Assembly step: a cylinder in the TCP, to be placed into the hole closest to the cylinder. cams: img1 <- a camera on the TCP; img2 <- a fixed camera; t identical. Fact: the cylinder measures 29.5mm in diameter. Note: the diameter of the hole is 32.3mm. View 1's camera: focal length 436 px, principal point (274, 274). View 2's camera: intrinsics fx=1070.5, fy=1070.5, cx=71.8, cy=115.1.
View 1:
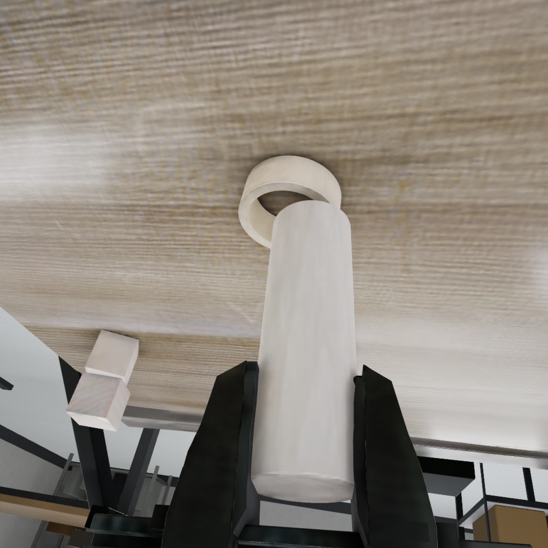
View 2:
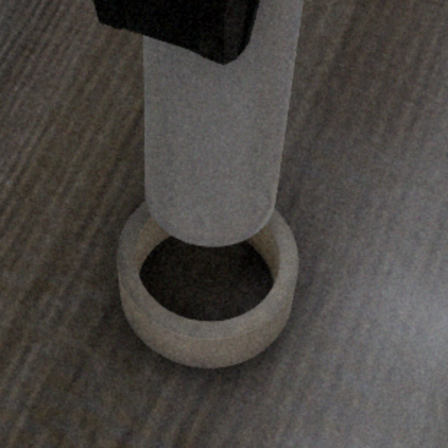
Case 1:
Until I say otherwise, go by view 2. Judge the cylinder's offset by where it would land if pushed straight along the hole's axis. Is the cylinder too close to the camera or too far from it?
Too far
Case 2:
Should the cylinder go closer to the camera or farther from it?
Closer
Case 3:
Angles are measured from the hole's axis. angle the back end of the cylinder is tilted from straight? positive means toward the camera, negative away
-5°
